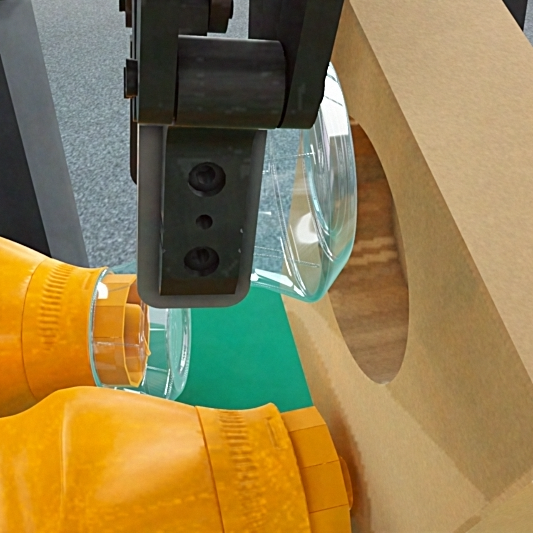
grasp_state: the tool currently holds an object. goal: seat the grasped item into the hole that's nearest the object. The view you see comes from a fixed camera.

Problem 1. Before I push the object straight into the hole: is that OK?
No. Tilt the object's tail end 3 degrees closer to the camera, pivoting on its leading end. Shift the object 22 mm down in the image and 4 mm farther from the camera. Then push it straight in.

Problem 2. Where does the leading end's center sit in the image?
[327, 159]

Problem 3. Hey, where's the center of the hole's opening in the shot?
[353, 249]

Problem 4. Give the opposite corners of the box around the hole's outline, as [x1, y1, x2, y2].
[313, 112, 409, 384]

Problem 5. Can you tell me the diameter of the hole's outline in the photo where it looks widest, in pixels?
275 px

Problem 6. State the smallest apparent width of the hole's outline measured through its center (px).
84 px

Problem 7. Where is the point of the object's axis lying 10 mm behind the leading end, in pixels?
[285, 164]

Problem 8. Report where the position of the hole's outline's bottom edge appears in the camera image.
[373, 381]

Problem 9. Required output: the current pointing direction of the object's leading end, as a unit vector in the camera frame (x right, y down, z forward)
[0.98, -0.14, 0.12]

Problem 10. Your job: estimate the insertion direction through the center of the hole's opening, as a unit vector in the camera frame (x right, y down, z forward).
[0.97, -0.17, 0.18]

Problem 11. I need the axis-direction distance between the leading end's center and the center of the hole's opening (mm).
4 mm

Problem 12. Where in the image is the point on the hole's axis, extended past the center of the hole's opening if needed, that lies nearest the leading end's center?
[337, 252]

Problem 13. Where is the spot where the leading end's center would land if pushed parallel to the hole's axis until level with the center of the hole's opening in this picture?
[344, 157]
